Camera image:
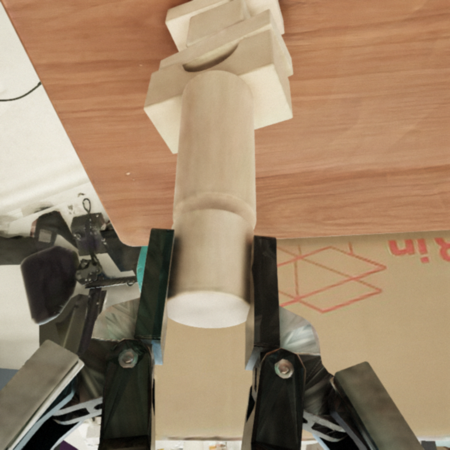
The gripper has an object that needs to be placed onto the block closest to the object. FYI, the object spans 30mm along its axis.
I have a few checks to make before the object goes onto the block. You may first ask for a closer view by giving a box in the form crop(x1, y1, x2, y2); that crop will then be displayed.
crop(110, 120, 330, 340)
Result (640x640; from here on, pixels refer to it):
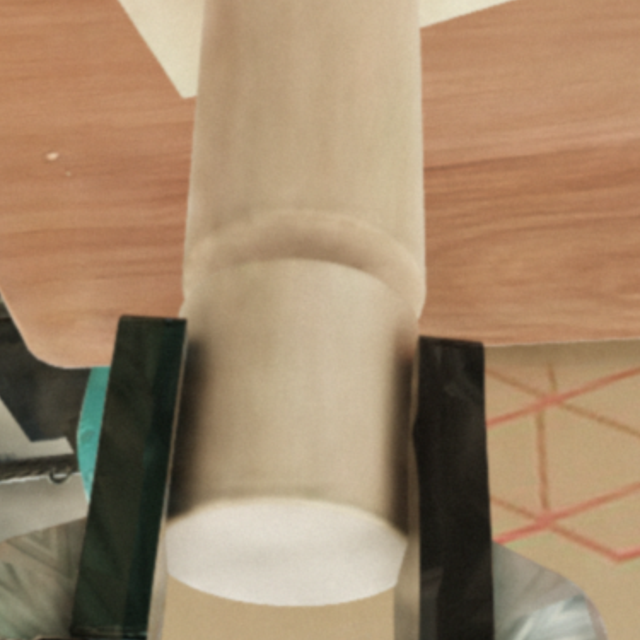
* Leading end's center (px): [299, 325]
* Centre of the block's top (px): [303, 296]
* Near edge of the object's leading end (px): [303, 254]
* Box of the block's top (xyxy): [180, 211, 425, 368]
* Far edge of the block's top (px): [299, 369]
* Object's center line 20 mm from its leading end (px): [289, 475]
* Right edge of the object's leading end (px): [418, 333]
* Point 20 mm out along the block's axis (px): [295, 425]
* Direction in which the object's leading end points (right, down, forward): [0.04, -0.83, 0.56]
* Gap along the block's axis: 9.7 mm
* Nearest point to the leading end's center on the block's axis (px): [299, 356]
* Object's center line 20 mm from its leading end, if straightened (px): [290, 466]
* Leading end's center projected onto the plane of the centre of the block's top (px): [302, 264]
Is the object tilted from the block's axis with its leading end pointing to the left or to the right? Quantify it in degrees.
Right, 0.3 degrees
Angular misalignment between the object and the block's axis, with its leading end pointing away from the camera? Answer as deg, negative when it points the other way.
-5.3
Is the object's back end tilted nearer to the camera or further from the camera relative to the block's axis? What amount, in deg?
Further, 5.3 degrees
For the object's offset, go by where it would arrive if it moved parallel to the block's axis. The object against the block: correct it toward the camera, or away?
away
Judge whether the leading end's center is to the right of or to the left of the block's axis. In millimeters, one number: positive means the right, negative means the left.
-0.3
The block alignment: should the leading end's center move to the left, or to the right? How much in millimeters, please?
Right, 0.3 mm
